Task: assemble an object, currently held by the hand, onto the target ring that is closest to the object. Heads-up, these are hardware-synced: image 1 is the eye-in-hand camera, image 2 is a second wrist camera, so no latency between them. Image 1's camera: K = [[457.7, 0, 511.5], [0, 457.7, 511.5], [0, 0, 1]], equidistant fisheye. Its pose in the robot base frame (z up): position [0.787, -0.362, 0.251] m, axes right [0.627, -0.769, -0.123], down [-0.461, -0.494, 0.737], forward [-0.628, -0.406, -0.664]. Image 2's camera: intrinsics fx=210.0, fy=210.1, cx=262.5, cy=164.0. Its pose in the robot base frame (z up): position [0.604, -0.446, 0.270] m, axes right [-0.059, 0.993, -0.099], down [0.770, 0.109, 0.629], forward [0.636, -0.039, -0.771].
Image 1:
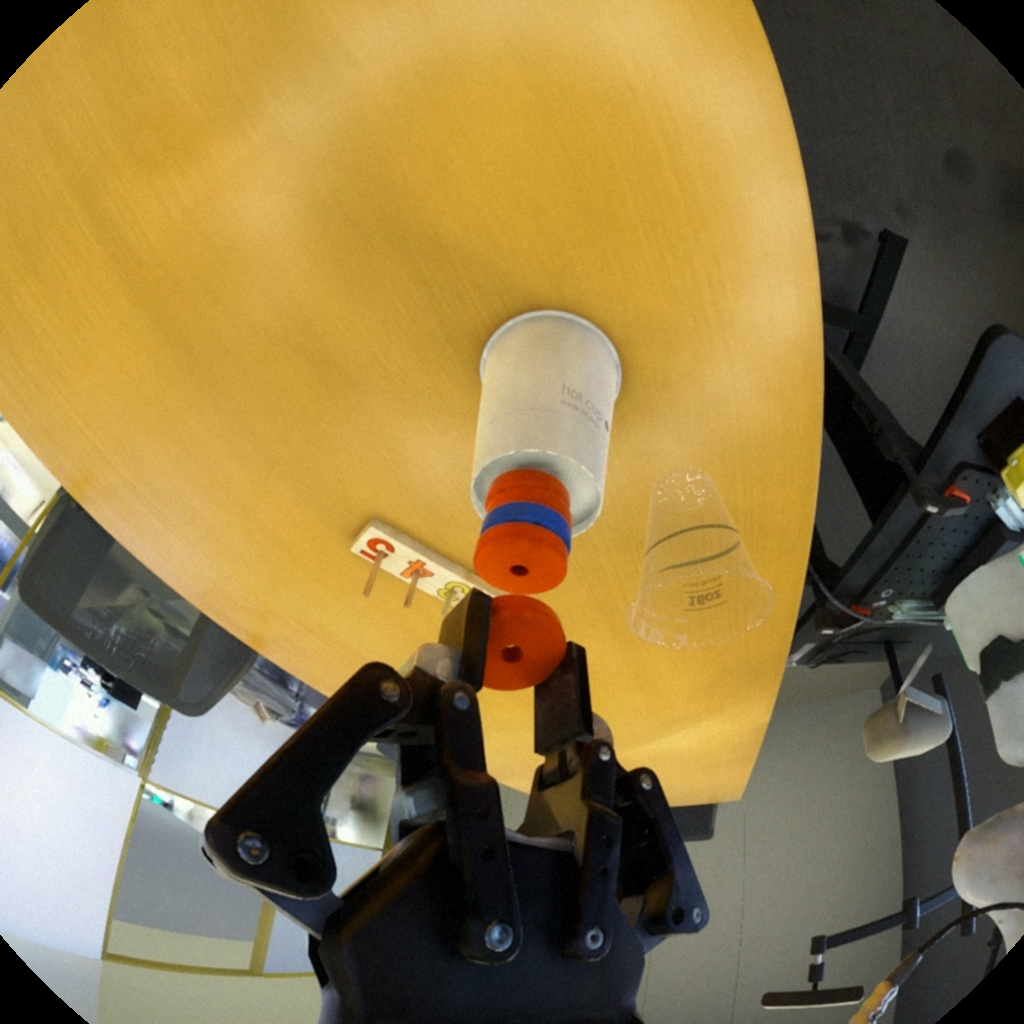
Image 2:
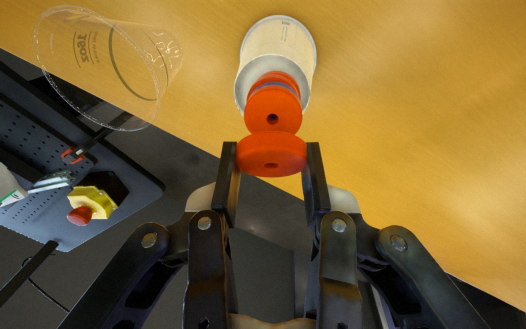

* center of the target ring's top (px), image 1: [519, 571]
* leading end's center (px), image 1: [509, 636]
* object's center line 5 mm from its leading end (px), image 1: [510, 645]
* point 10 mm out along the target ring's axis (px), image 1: [516, 592]
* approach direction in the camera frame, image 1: [0.12, -0.74, 0.66]
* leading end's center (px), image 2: [271, 148]
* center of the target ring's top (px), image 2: [272, 119]
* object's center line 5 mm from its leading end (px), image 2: [271, 157]
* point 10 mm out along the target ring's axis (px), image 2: [271, 127]
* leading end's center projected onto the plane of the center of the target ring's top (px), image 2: [274, 122]
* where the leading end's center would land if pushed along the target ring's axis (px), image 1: [519, 567]

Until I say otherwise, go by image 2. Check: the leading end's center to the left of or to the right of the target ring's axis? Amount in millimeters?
right, 1.6 mm

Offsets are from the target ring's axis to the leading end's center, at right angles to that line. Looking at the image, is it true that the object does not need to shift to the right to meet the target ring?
Yes

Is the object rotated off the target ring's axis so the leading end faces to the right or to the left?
left

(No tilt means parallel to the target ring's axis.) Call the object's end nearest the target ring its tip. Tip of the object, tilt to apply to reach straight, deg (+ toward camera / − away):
-27°

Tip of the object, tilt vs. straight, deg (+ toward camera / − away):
27°

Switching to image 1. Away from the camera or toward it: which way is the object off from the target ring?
toward
